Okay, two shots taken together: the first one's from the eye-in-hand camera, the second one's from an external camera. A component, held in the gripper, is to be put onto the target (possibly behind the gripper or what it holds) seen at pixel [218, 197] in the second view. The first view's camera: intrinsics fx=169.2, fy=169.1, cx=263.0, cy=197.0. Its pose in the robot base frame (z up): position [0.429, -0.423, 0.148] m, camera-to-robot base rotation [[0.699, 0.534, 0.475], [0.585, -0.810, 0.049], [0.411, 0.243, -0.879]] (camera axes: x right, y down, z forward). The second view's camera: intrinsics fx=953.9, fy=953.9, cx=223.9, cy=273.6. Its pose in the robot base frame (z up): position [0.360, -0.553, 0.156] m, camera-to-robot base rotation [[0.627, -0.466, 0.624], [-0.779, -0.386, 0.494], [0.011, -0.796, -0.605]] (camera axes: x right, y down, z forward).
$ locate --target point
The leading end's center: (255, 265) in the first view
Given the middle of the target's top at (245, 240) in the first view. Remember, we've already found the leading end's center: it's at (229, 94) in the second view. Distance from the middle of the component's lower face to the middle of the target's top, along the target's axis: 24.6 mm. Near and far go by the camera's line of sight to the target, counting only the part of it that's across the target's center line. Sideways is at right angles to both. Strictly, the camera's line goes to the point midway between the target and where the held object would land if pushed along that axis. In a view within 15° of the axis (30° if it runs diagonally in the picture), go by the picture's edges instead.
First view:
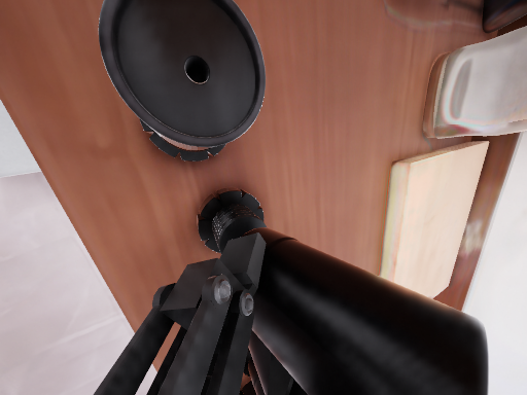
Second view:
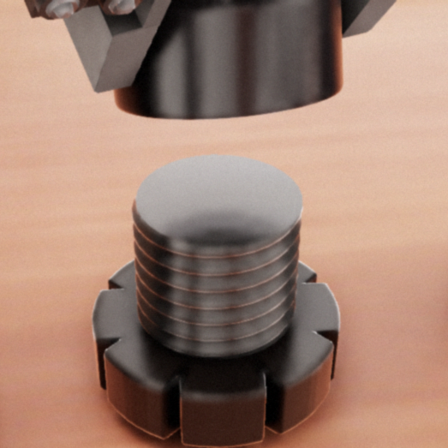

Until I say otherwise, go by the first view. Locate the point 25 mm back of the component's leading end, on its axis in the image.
(290, 290)
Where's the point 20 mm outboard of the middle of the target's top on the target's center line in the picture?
(256, 257)
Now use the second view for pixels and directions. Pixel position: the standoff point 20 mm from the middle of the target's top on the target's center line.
(219, 110)
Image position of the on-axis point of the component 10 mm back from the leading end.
(224, 40)
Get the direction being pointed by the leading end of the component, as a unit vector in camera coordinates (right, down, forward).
[0.08, 0.93, 0.37]
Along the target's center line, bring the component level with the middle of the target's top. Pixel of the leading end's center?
(227, 203)
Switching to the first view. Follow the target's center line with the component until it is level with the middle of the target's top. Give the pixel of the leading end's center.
(242, 243)
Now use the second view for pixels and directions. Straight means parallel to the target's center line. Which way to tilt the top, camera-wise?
Toward the camera.
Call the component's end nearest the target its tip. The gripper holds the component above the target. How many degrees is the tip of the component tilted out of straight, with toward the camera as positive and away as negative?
+15°
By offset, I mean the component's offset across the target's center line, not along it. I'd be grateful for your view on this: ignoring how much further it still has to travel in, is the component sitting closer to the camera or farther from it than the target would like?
closer
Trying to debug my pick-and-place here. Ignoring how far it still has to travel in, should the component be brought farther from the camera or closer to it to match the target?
Farther
